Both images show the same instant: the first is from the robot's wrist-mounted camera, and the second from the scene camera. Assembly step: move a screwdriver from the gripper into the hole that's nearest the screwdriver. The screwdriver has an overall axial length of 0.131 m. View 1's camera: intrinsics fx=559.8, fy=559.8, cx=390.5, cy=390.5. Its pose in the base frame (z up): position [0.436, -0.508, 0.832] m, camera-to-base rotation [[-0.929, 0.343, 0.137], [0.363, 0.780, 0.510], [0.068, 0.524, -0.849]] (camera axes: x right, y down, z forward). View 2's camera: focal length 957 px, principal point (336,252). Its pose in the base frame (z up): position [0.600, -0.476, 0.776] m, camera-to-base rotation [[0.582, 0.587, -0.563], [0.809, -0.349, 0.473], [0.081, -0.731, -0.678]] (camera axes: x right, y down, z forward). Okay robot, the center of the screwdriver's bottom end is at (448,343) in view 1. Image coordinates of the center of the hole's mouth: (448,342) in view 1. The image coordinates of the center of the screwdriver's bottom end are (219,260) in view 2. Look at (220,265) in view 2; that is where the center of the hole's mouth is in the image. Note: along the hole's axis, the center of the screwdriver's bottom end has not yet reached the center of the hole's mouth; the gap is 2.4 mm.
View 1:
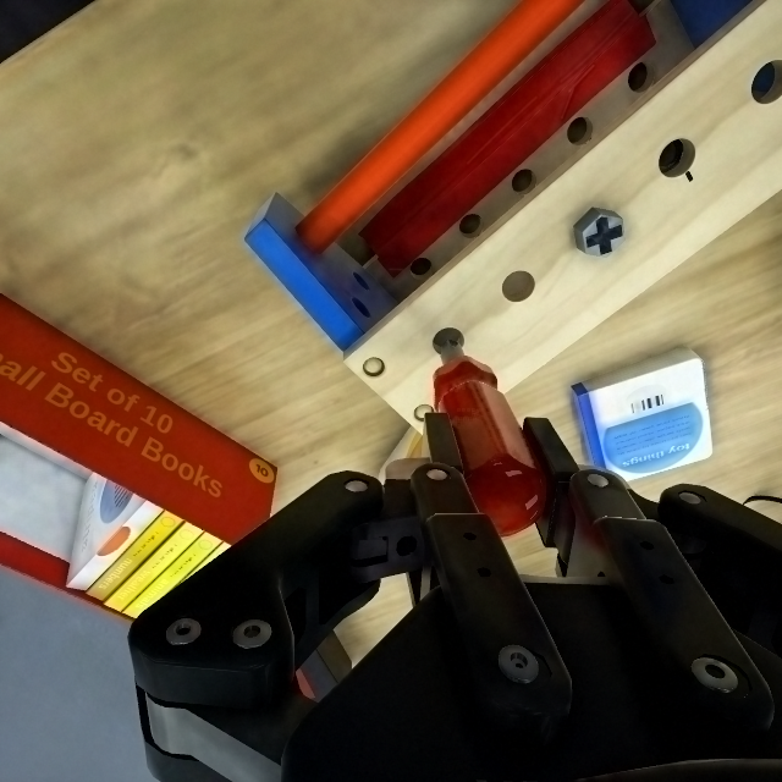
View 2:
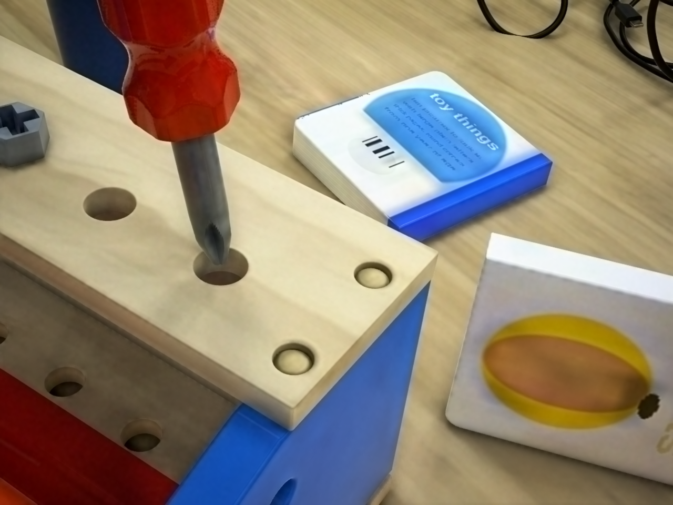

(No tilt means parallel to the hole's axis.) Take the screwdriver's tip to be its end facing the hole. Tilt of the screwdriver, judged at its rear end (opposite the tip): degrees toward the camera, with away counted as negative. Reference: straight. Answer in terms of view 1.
9.4°
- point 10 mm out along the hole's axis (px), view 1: (451,351)
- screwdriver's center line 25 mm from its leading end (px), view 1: (454,361)
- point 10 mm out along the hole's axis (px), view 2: (220,237)
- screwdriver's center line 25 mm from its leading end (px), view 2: (204,193)
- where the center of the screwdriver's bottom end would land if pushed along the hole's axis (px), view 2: (219,266)
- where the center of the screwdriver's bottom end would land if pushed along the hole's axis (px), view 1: (447,341)
